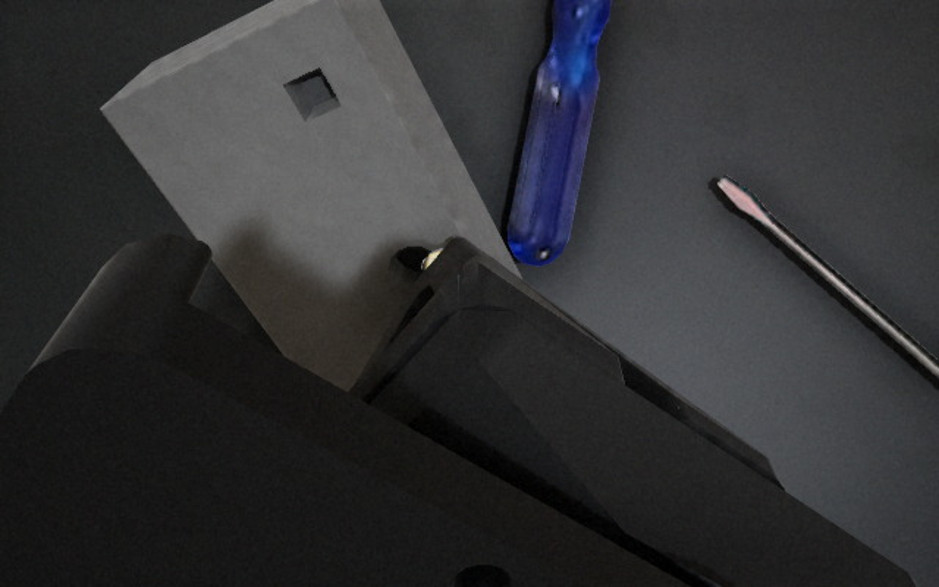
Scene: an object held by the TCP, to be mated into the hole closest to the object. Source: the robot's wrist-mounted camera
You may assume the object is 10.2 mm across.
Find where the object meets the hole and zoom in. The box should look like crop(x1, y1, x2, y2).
crop(280, 170, 500, 390)
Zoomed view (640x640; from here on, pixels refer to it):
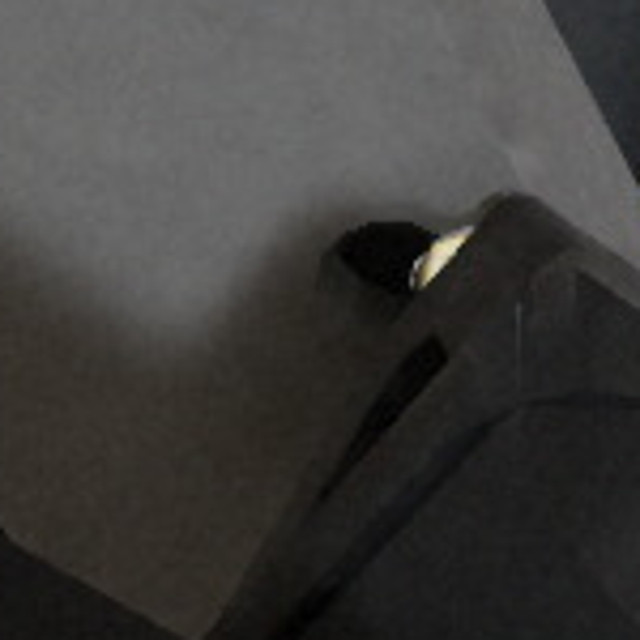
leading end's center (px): (483, 276)
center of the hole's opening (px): (394, 289)
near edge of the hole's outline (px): (405, 221)
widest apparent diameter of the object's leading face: 147 px
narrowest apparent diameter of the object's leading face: 118 px
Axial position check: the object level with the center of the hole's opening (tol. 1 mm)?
yes
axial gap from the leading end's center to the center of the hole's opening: 1 mm
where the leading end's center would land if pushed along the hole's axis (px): (484, 271)
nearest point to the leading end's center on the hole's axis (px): (393, 294)
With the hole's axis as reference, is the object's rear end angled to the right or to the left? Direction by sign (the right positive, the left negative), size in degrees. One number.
4
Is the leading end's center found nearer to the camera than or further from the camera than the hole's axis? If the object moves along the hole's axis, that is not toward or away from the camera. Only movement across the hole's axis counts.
nearer
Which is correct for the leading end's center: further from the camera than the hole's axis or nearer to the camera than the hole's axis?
nearer
